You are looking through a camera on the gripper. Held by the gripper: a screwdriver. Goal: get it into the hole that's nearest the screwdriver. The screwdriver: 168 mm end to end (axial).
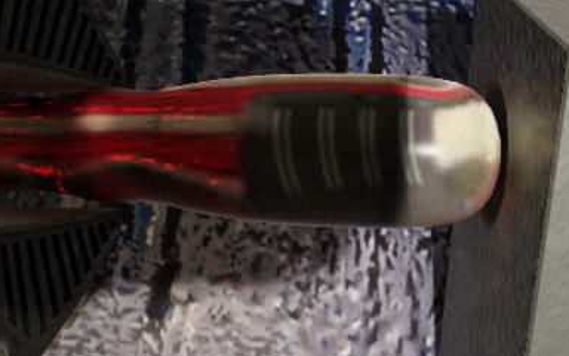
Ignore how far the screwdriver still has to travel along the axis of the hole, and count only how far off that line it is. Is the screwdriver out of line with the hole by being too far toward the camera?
Yes
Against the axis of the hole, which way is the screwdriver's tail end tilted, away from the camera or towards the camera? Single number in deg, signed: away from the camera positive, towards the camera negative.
13
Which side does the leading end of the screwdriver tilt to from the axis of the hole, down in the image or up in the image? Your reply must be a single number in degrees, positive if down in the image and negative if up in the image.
-1
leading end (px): (500, 153)
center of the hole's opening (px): (489, 152)
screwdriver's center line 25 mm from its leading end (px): (380, 151)
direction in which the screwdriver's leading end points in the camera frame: [1.00, 0.02, -0.04]
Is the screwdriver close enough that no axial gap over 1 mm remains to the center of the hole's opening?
yes
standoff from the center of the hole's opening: 0.8 mm
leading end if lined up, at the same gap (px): (486, 151)
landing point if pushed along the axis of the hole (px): (504, 153)
